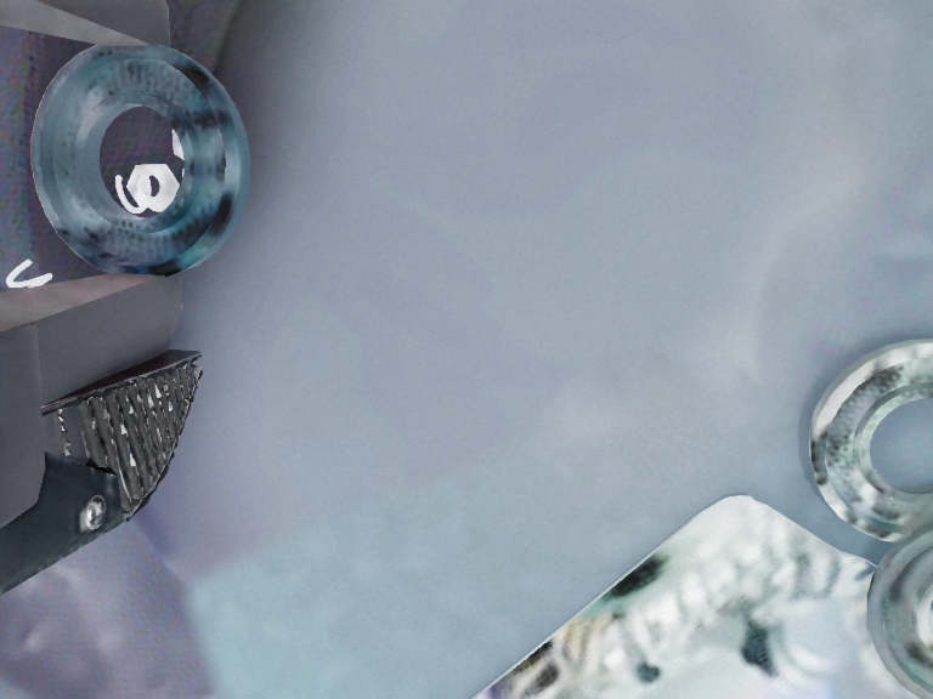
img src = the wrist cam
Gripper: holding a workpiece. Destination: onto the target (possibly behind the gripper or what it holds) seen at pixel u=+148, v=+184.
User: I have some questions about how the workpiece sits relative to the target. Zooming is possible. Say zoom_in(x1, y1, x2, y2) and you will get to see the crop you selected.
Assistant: zoom_in(10, 0, 380, 370)
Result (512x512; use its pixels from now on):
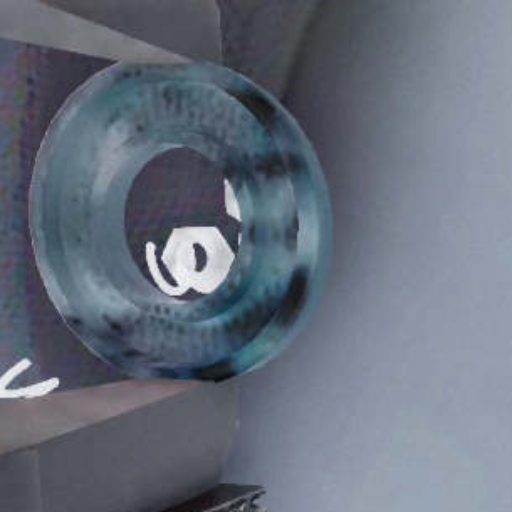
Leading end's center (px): (190, 225)
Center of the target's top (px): (191, 255)
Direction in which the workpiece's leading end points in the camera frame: [0.24, -0.17, 0.96]
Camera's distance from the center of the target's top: 20.5 cm
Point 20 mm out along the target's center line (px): (129, 256)
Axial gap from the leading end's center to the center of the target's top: 5 mm
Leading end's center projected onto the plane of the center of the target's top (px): (203, 225)
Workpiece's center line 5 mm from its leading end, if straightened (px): (175, 224)

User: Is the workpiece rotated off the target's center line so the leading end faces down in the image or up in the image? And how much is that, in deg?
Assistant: 0 degrees

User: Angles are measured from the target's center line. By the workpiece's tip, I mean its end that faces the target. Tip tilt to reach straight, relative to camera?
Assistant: 9° away from the camera.

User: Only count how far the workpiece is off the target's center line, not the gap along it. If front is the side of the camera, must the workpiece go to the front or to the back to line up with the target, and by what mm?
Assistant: To the back, 2 mm.

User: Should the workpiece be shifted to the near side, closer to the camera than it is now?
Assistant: No

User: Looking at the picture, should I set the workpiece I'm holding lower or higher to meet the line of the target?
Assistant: lower

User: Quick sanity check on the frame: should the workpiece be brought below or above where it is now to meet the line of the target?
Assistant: Below
